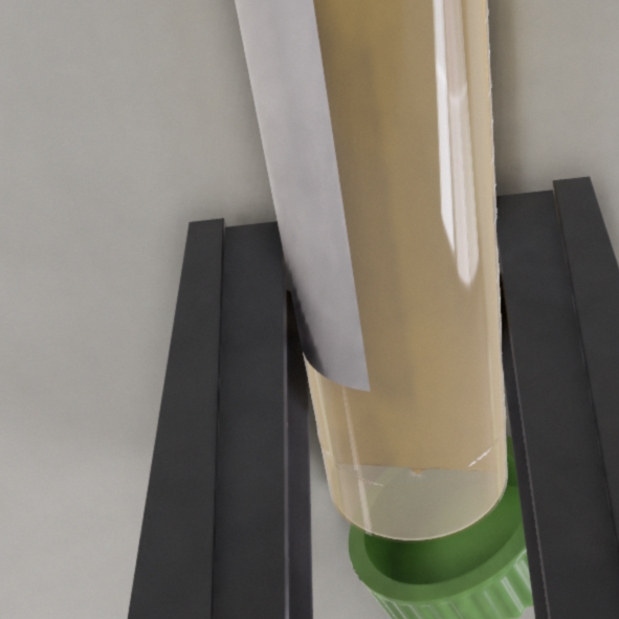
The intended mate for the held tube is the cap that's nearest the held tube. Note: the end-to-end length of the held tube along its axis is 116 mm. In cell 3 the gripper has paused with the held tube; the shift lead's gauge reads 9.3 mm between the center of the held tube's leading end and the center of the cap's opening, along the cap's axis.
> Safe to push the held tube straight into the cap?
No. Swing the held tube's rear end 18 degrees left and 7 degrees to the far side, pivoting on its leading end. Then slide it straight in.
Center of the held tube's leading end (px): (417, 476)
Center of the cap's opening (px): (443, 511)
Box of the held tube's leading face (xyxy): [329, 416, 507, 543]
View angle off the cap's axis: 47 degrees
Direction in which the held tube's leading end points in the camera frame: [0.14, 0.76, 0.63]
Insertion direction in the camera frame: [0.47, 0.69, 0.56]
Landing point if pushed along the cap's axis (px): (441, 513)
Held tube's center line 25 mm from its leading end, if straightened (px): (343, 363)
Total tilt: 20 degrees
